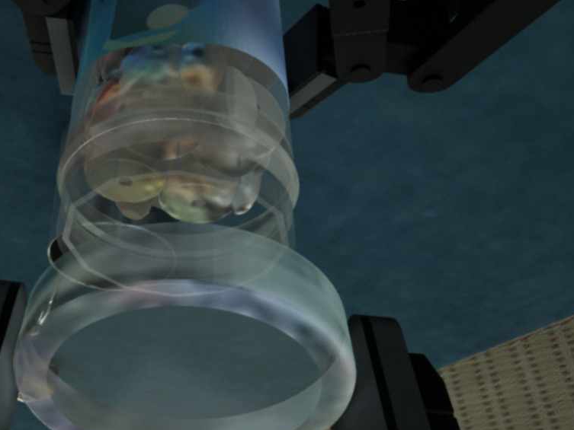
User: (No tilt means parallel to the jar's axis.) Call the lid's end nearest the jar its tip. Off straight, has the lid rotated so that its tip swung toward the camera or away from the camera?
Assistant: Away from the camera

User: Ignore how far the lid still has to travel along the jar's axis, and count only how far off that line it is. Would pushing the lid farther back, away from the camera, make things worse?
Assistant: No

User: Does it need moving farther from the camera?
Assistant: Yes.

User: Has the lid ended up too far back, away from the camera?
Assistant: No

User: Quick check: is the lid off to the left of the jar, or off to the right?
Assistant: It's off to the right.
